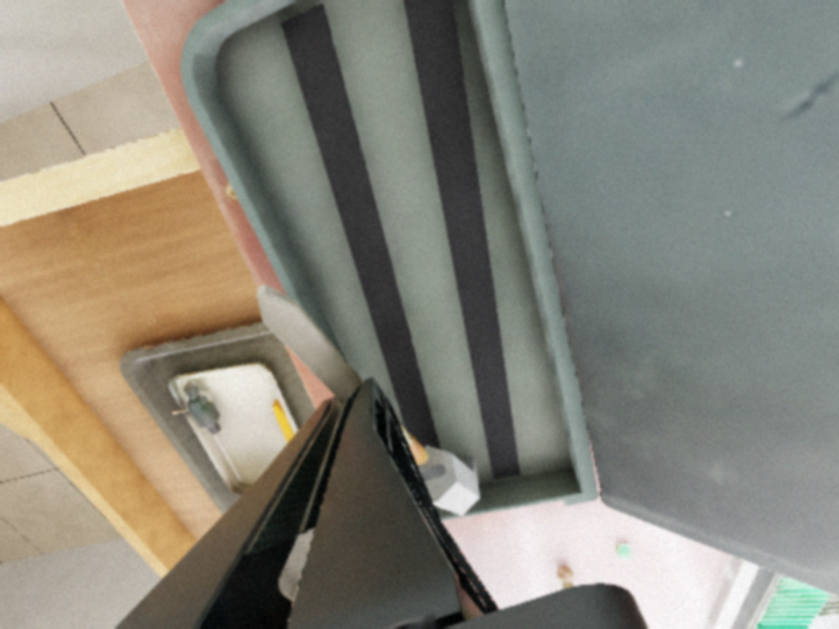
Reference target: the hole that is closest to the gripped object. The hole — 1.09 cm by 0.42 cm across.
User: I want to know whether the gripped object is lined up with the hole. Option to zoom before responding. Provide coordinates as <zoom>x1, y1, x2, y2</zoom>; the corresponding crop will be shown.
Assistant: <zoom>330, 380, 500, 550</zoom>
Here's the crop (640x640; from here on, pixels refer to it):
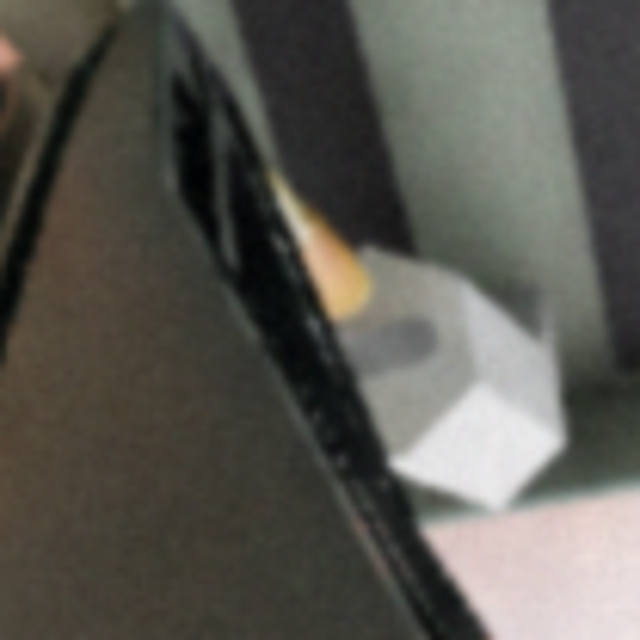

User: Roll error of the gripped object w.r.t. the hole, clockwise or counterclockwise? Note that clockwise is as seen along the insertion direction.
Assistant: counterclockwise

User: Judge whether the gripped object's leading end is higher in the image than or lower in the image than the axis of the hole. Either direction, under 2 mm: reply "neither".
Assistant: higher

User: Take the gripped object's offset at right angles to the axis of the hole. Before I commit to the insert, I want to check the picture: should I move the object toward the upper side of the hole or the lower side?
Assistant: Move it toward the lower side in the picture.

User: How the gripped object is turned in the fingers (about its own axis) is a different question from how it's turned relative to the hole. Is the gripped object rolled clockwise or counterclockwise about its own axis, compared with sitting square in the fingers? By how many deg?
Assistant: counterclockwise, 1 degree

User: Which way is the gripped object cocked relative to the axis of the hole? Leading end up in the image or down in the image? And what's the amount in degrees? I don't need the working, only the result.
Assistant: down, 12 degrees

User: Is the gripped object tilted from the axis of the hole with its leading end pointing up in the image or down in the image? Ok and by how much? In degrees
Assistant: down, 12 degrees

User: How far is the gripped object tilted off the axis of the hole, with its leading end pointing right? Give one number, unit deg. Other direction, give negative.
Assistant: 4

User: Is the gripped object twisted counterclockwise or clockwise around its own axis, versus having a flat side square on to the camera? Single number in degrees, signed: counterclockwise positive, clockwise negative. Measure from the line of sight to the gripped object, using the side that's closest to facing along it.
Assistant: -27

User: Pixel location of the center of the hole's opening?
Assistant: [381, 349]

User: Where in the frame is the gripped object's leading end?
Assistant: [324, 308]

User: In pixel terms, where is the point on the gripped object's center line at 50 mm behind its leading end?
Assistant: [63, 18]

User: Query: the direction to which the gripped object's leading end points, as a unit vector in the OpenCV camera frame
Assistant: [0.37, 0.65, 0.66]

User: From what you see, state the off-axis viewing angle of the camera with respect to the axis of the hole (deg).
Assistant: 21 degrees

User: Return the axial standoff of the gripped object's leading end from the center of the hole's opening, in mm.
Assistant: 1.3 mm

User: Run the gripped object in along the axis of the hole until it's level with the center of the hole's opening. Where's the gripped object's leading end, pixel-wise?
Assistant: [329, 311]

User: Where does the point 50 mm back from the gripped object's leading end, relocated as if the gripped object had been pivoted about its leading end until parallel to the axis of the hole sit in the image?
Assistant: [82, 151]
